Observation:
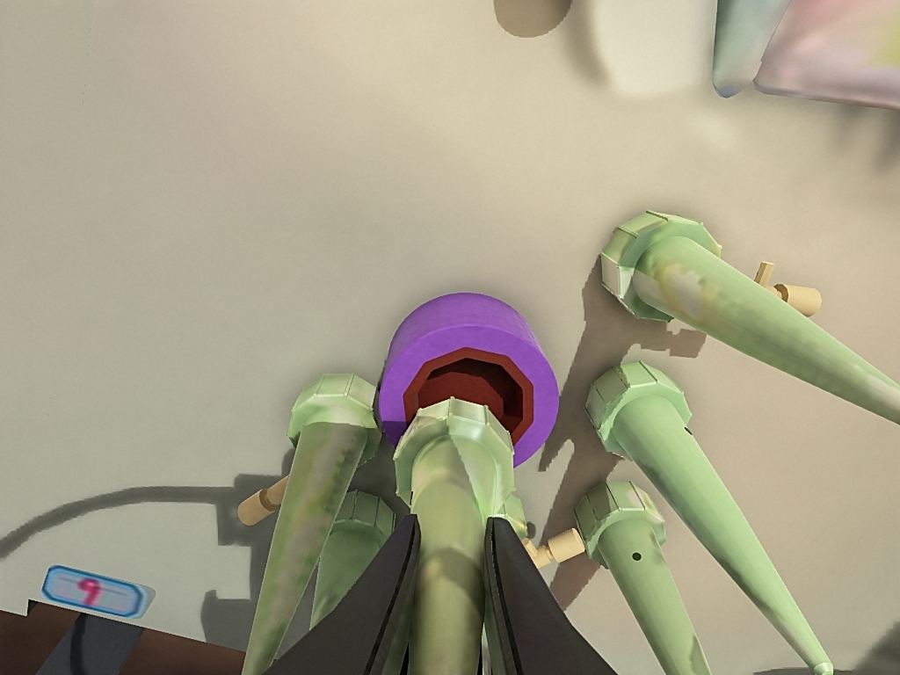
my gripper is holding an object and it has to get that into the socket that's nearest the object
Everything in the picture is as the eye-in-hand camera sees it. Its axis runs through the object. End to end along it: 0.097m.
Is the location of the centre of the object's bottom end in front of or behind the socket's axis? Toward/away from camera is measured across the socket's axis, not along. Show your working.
Leading end at (455, 450), socket at (469, 408)
Gap along the axis ≈ 8.8 mm
Pushed straight in, it lands at (454, 433)
Its miss has a component of 23.1 px away from the viewer
Scale that way ≈ 2.85 px/mm
Offset = 23.1 / 2.85 = 8.1 mm
Answer: Behind

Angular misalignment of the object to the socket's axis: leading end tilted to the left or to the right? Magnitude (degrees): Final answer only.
Right, 2 degrees

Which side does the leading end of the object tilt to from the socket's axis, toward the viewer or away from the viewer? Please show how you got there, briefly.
Leading end at (455, 450)
50 mm back along its center line: (450, 557)
If it were straight, that would be at (466, 610)
The difference has a component of 46.6 px toward the viewer
At about 3.87 px/mm, that's 46.6 / 3.87 = 12.0 mm
Its back end leans asin(12.0 / 50) = 14° that way, so its leading end points away from the viewer
Answer: Away

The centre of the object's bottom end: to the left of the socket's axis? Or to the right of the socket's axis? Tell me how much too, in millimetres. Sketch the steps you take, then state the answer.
Leading end at (455, 450), socket at (469, 408)
Gap along the axis ≈ 8.8 mm
Pushed straight in, it lands at (454, 433)
Its miss has a component of 16.9 px to the left
Scale that way ≈ 3.34 px/mm
Offset = 16.9 / 3.34 = 5.1 mm
Answer: Left, 5.1 mm

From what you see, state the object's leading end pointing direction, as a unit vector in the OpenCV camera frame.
[0.03, -0.16, 0.99]
